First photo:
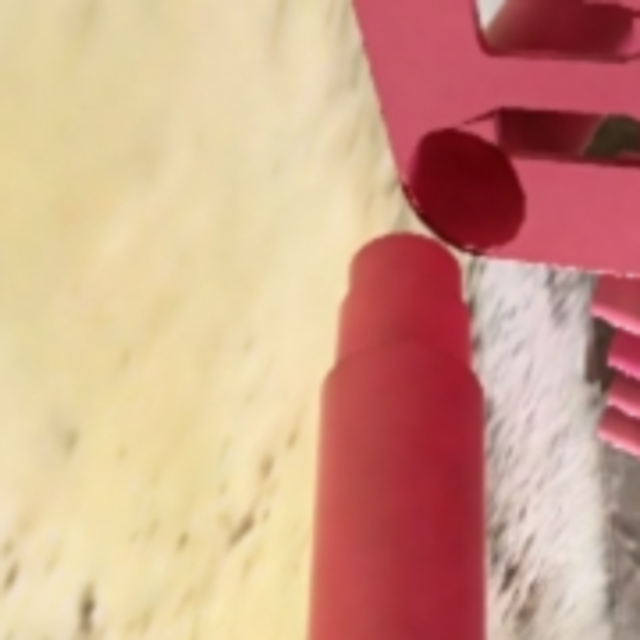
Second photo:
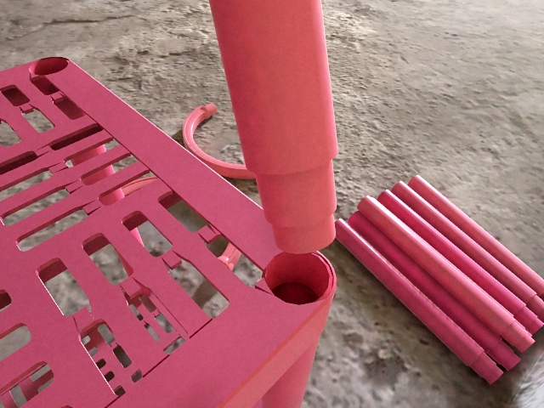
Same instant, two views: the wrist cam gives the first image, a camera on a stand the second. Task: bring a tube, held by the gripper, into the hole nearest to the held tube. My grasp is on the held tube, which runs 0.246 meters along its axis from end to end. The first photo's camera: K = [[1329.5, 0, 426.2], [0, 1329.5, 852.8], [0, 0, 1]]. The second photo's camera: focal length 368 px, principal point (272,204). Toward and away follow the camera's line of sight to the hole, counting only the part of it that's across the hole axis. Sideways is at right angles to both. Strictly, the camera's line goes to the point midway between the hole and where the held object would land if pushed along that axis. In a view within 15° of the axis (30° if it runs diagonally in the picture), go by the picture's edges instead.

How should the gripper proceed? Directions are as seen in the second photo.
Tilt the tube's tail end 15° right and 21° towards the camera, pivoting on its leading end. Then push it straight in.
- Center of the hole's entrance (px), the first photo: (466,190)
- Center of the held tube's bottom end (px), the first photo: (405,278)
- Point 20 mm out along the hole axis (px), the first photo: (411,271)
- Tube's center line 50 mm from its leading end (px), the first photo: (398,544)
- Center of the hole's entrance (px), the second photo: (297,275)
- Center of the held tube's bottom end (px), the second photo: (304,236)
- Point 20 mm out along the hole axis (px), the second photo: (302,239)
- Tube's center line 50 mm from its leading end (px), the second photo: (274,56)
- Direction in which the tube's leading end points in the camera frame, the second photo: [0.18, 0.90, 0.40]
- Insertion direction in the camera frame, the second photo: [-0.02, 0.68, 0.73]
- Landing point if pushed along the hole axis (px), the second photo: (299,275)
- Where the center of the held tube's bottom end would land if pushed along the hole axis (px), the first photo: (464,192)
